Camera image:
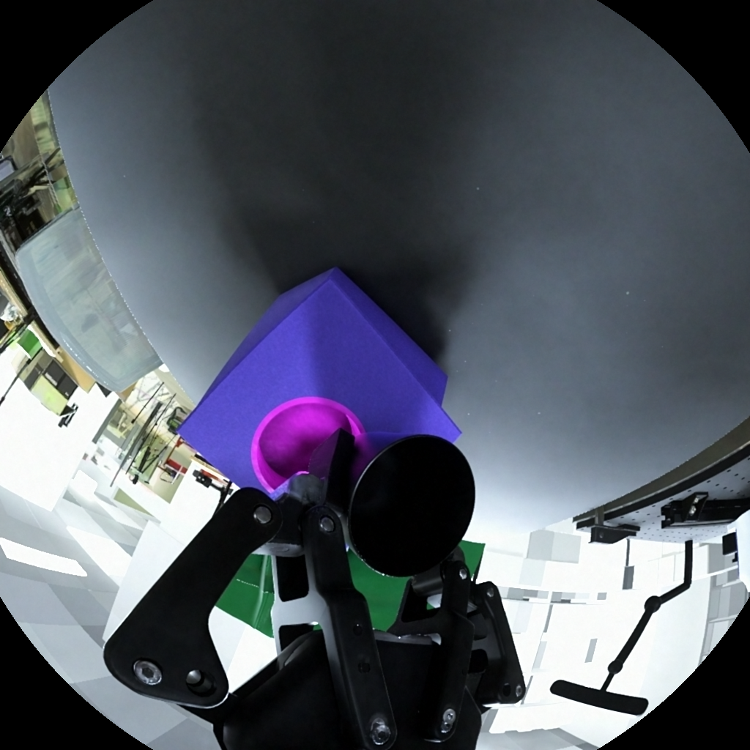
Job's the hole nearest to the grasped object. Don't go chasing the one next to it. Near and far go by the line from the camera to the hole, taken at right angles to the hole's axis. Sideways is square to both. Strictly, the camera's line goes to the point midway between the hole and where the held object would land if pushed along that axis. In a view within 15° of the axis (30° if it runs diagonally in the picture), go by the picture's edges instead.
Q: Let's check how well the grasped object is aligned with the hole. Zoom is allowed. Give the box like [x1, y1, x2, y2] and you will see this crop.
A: [150, 280, 490, 620]
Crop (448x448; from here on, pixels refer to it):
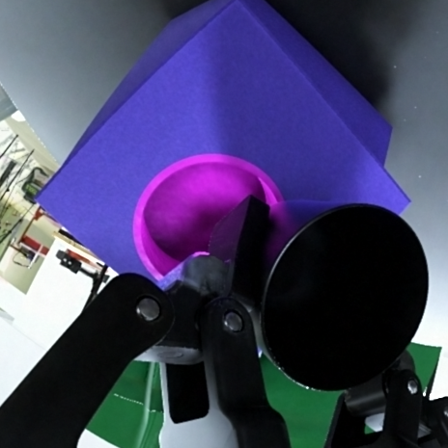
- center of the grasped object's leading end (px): (276, 265)
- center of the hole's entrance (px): (212, 231)
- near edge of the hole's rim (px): (182, 167)
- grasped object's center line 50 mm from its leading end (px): (349, 299)
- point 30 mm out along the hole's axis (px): (225, 269)
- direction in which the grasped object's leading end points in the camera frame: [-0.43, 0.13, 0.89]
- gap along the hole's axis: 5.9 mm
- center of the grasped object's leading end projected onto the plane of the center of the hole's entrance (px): (271, 258)

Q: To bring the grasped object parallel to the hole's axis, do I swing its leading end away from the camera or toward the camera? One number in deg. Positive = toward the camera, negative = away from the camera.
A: 11

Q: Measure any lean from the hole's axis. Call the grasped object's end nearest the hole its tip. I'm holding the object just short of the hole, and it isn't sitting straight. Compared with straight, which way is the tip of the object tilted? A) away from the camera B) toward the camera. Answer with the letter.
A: A

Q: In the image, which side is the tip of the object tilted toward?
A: Left

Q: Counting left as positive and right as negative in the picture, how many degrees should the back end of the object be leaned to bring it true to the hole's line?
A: 12°

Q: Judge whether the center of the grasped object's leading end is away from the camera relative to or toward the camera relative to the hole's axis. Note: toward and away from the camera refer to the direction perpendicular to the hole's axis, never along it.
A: away

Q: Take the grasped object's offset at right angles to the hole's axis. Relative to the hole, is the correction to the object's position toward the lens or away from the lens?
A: Toward the lens

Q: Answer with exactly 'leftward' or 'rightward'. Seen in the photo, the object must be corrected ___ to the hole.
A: leftward

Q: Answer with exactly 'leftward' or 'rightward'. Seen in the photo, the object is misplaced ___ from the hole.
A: rightward
